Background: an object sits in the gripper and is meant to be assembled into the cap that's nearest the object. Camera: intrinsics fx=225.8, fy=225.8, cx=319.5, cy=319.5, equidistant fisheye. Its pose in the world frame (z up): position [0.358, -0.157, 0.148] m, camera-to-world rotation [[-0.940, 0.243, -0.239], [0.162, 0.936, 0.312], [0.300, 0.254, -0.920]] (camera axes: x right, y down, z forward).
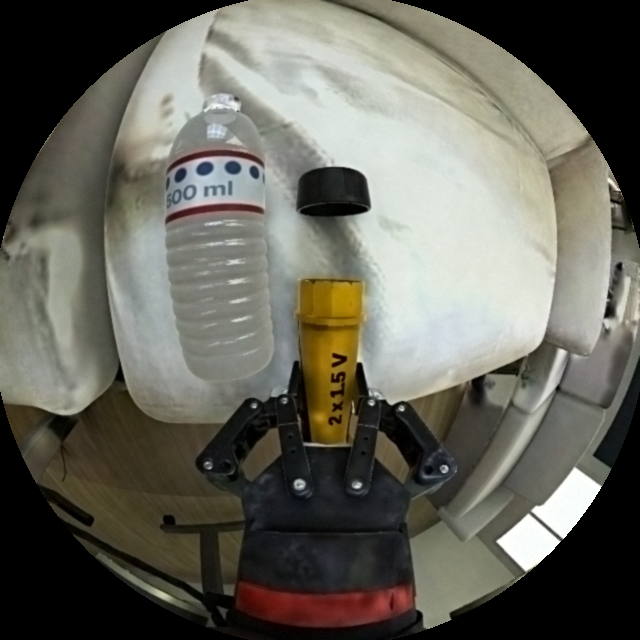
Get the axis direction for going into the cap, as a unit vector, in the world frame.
[-0.13, -0.99, 0.00]

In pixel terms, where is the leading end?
(331, 280)

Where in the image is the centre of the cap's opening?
(333, 210)

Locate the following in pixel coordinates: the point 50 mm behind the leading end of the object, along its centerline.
(328, 349)

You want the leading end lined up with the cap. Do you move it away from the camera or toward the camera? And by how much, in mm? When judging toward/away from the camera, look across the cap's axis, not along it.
Unclear from this view: probably between 8 mm toward and 7 mm away. A closer look or another angle would help.

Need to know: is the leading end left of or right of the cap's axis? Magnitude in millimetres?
left, 4 mm

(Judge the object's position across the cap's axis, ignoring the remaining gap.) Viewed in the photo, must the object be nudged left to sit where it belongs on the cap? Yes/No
No

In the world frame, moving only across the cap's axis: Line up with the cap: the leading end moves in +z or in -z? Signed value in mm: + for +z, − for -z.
-3

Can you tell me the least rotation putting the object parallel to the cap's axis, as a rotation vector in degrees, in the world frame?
[-2, 0, 5]

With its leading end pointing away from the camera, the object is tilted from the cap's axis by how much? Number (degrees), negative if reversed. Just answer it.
4

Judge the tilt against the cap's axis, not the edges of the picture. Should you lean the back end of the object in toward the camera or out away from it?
away

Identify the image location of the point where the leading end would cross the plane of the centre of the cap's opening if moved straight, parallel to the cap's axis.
(328, 209)

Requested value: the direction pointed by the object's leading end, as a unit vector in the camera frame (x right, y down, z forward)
[0.03, -0.98, -0.21]

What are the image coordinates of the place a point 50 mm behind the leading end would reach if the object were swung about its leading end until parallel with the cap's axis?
(333, 348)

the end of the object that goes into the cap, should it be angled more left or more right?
left

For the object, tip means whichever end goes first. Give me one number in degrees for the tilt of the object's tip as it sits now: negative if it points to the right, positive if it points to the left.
-4°

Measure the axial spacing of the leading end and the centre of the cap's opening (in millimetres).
49 mm

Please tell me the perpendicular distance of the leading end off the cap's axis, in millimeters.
5 mm
